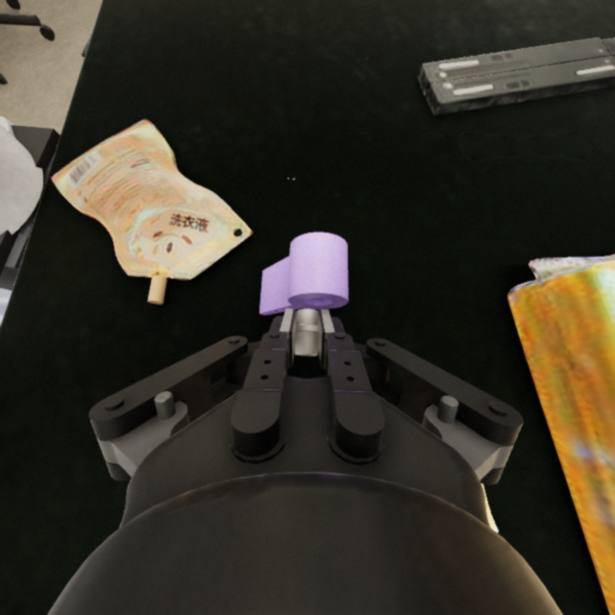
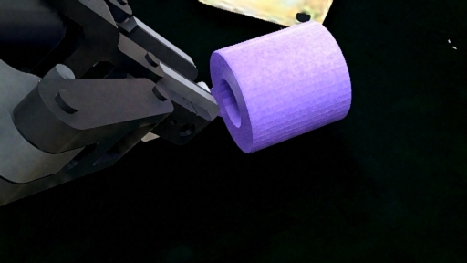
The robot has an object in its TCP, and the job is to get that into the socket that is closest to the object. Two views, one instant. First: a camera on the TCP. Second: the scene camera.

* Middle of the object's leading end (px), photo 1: (307, 311)
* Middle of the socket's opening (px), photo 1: (317, 302)
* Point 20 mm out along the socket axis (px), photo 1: (317, 331)
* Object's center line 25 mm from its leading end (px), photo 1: (306, 347)
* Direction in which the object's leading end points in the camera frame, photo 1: [0.03, -0.96, 0.26]
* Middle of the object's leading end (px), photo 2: (209, 99)
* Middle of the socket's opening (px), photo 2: (230, 103)
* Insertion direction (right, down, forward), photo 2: [0.91, -0.33, 0.24]
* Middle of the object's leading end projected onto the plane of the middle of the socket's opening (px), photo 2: (223, 94)
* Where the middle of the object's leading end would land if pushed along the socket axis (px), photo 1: (307, 302)
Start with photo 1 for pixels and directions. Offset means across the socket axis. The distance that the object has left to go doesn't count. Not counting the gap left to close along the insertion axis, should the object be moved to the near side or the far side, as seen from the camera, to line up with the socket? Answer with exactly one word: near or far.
near
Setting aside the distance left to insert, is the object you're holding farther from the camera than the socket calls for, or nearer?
Farther
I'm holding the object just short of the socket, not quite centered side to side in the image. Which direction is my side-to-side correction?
Rightward.
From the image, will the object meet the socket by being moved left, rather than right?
No
